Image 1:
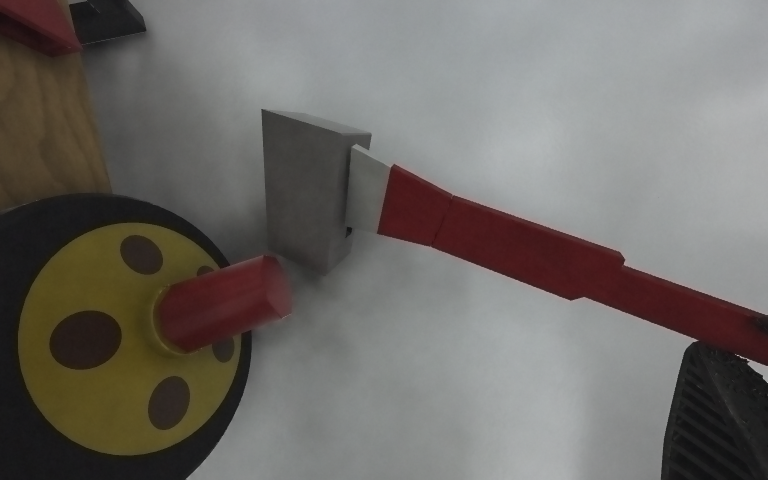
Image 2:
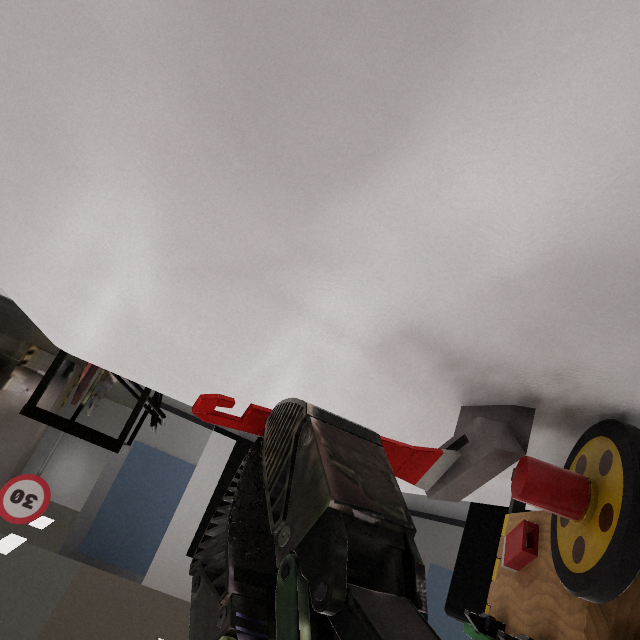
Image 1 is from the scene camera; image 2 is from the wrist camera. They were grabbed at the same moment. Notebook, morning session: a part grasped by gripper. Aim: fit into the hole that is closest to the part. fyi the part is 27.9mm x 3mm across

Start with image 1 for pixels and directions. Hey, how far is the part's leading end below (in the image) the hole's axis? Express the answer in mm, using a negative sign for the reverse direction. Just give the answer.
-2.9

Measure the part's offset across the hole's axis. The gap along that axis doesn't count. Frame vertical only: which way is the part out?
Toward the top

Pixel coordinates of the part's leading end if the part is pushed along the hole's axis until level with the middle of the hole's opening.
[346, 188]

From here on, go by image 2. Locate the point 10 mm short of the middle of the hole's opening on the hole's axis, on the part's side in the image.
[434, 451]

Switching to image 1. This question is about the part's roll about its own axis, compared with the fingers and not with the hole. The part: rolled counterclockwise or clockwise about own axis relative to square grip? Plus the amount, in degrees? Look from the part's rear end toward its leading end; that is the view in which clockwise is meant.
1° clockwise

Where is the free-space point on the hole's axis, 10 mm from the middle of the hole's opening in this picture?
[379, 210]

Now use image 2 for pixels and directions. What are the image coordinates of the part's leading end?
[442, 471]

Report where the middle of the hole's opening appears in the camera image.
[446, 453]

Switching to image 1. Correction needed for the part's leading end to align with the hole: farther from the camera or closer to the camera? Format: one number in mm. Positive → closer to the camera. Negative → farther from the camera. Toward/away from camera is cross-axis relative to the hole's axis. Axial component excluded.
-8.8

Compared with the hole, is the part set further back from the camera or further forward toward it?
Further forward

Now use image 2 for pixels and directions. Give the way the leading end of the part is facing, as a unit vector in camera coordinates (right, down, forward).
[0.77, 0.34, 0.54]

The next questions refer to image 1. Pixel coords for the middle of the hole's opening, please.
[354, 200]

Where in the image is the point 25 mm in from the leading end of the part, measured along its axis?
[424, 217]

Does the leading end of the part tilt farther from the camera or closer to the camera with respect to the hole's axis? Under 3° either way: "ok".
Closer

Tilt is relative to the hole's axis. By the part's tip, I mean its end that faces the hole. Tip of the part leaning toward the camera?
Yes

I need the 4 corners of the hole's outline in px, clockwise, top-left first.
[357, 158], [364, 157], [351, 233], [345, 238]

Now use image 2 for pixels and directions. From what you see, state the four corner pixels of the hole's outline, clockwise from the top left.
[425, 464], [464, 433], [469, 441], [428, 472]

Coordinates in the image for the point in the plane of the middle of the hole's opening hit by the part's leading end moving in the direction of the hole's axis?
[443, 471]

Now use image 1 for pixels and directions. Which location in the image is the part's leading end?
[349, 189]

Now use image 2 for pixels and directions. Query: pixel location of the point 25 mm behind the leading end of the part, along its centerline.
[410, 462]

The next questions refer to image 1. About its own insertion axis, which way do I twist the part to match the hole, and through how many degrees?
Clockwise, through 11 degrees.

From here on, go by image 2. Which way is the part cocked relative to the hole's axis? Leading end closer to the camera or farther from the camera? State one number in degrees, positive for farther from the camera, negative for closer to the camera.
-1
